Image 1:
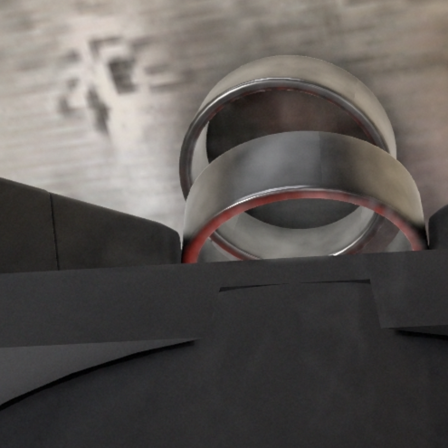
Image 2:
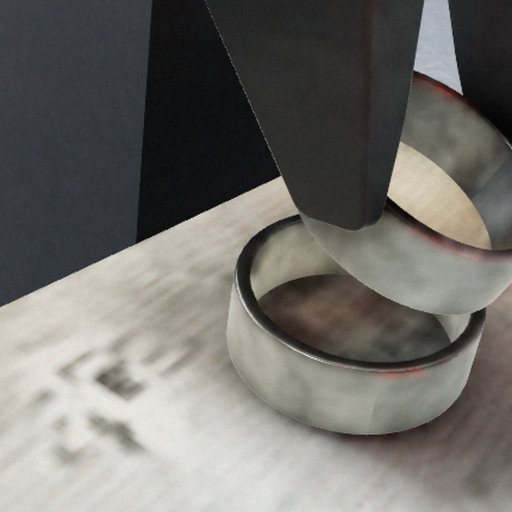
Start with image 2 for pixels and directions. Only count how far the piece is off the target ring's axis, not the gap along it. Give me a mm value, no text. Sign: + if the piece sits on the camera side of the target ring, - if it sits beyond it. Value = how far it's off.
-3.6

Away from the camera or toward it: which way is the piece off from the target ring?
away

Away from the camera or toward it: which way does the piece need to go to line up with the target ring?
toward

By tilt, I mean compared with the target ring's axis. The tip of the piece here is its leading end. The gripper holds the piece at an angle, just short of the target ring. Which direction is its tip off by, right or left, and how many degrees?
Left, 21 degrees

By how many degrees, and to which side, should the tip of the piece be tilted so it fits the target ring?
21° to the right

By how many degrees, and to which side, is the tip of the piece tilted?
21° to the left

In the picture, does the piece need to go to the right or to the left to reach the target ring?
It needs to go to the left.

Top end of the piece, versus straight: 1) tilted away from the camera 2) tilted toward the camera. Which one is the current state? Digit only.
2

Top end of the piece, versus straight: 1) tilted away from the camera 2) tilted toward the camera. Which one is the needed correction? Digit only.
1
